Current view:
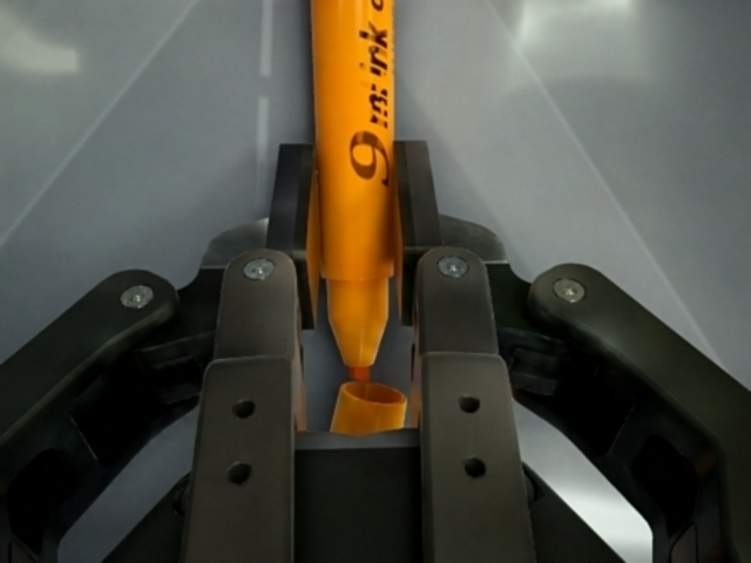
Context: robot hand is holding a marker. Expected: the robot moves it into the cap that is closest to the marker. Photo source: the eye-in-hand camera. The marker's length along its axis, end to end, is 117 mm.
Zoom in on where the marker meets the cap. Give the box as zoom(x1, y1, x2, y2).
zoom(290, 270, 470, 450)
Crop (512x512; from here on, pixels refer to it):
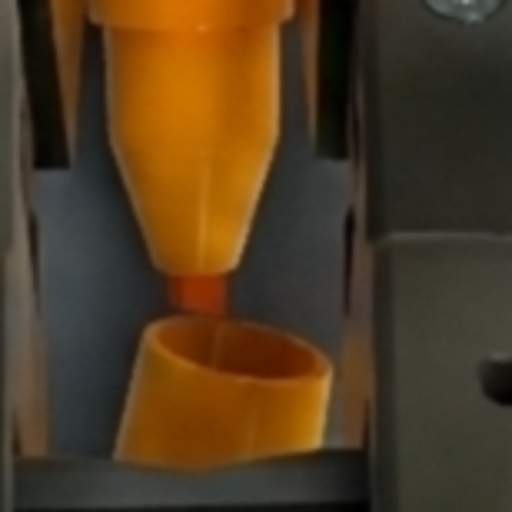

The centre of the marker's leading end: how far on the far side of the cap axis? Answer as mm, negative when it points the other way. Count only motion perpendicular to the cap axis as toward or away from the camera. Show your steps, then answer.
Leading end at [202, 321], cap at [237, 348]
Gap along the axis ≈ 1.1 mm
Pushed straight in, it lands at [200, 333]
Its miss has a component of 7.3 px away from the camera
Scale that way ≈ 3.69 px/mm
Offset = 7.3 / 3.69 = 2.0 mm
So: 2.0

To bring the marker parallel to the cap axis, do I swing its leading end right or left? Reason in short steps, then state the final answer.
Leading end at [202, 321]
20 mm back along its center line: [198, 88]
If it were straight, that would be at [245, 91]
The difference has a component of 47.1 px left
At about 12.1 px/mm, that's 47.1 / 12.1 = 3.9 mm
Its tail end leans asin(3.9 / 20) = 11° that way, so its leading end points right
So: Left

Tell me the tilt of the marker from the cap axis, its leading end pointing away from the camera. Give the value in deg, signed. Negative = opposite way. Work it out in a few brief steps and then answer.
If it were straight, the marker would be seen about 73° from end-on
It's seen about 72° from end-on
Its tail end leans 73 - 72 = 1° toward the camera, so its leading end points away from the camera
So: 1

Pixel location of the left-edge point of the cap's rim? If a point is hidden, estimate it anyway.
[156, 332]

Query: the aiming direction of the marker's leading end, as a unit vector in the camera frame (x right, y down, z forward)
[0.01, 0.99, 0.15]

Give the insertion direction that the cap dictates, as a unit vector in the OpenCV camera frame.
[-0.18, 0.97, 0.13]

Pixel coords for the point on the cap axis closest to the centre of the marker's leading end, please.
[240, 336]
